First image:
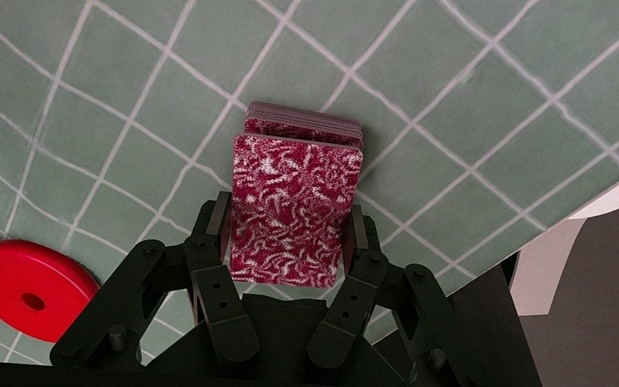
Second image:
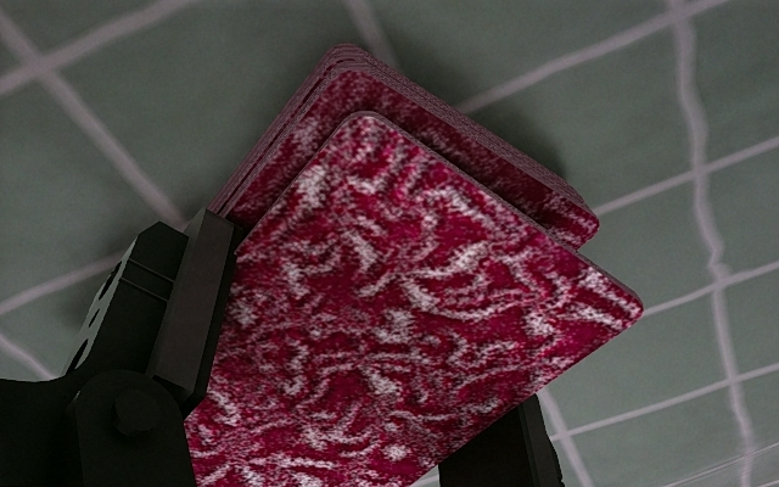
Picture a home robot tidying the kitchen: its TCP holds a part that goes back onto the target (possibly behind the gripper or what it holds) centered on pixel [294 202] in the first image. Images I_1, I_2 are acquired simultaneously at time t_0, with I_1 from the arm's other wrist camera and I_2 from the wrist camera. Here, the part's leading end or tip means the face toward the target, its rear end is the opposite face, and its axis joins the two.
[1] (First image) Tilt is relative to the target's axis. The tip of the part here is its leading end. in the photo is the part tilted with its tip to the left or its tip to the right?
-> left
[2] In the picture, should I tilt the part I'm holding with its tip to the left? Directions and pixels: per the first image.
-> No
